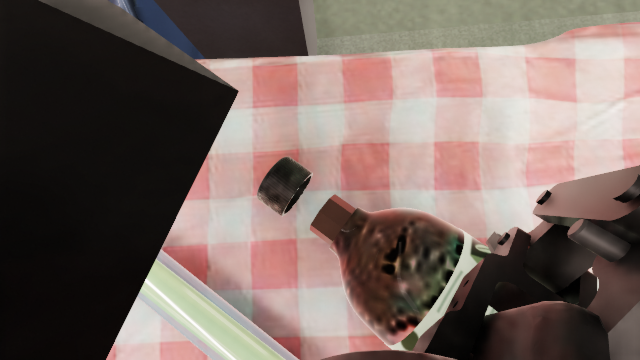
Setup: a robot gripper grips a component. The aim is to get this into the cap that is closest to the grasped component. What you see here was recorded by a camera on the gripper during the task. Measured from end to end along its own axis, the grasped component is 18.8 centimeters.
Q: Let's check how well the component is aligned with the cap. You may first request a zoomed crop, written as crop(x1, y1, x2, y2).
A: crop(240, 120, 480, 360)
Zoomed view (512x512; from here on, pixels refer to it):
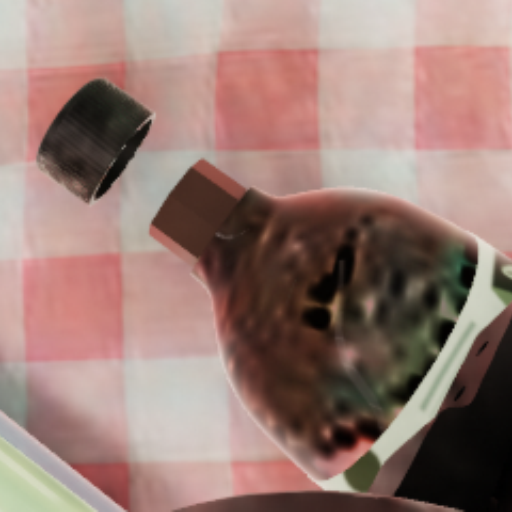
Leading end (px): (175,195)
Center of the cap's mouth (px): (123,159)
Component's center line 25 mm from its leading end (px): (258,255)
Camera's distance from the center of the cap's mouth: 15.0 cm
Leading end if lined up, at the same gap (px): (175,196)
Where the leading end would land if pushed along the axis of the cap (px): (124,160)
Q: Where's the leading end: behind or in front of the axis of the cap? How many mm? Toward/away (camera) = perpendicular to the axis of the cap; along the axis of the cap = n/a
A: Unclear from this view: probably between 3.0 mm in front and 15.0 mm behind. A closer look or another angle would help.
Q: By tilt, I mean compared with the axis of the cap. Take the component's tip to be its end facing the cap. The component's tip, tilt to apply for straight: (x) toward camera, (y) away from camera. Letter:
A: x
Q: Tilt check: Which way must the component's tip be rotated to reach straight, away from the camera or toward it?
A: The tip must be rotated 6.5° toward the camera.
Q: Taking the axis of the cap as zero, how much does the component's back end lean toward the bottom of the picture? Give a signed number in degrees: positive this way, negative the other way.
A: 0.8
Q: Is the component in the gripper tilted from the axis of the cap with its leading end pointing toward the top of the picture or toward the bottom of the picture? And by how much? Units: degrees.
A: Up, 0.8°
